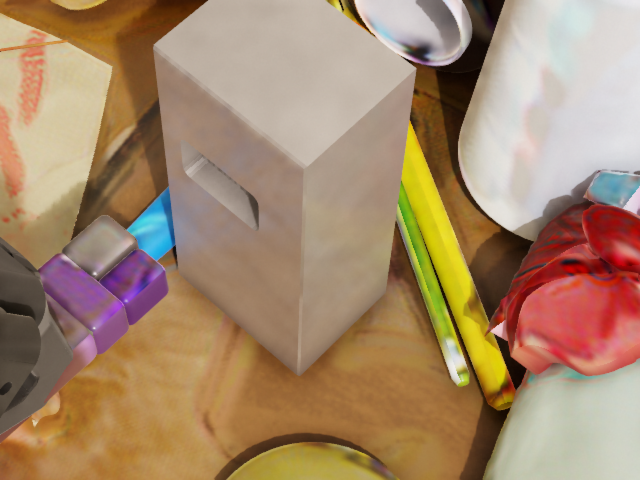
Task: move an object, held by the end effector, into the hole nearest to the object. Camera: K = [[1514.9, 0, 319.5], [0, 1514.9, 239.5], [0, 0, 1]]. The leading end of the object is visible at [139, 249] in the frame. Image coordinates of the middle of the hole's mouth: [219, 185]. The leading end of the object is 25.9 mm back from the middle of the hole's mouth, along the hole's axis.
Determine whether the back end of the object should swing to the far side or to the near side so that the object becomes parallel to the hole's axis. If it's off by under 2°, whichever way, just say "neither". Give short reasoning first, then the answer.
Leading end at [139, 249]
20 mm back along its center line: [74, 306]
If it were straight, that would be at [74, 306]
The difference has a component of 0.2 px to the near side
At about 1.09 px/mm, that's 0.2 / 1.09 = 0.2 mm
Its back end leans asin(0.2 / 20) = 1° that way, so its leading end points to the far side
Final answer: neither
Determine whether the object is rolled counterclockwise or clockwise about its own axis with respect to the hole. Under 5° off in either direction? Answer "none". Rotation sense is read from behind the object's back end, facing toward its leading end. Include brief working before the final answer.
Across its leading end, its midline runs from [107, 223] to [172, 275]
Matched to the hole, that would run from [107, 221] to [172, 277]
So it's rolled about 3° counterclockwise
Final answer: none
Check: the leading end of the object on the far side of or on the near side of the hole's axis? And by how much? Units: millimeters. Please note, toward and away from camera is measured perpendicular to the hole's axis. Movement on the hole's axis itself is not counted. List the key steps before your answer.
Leading end at [139, 249], hole at [219, 185]
Gap along the axis ≈ 25.9 mm
Pushed straight in, it lands at [219, 178]
Its miss has a component of 4.5 px to the near side
Scale that way ≈ 1.53 px/mm
Offset = 4.5 / 1.53 = 2.9 mm
Final answer: Near side, 2.9 mm
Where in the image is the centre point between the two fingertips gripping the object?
[24, 351]
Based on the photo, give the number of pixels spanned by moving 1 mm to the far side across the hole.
1.5
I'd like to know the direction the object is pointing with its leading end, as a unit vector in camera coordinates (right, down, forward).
[0.67, -0.63, 0.39]
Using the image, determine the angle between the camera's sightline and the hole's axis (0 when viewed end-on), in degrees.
69°
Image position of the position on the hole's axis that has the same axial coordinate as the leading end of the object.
[140, 255]
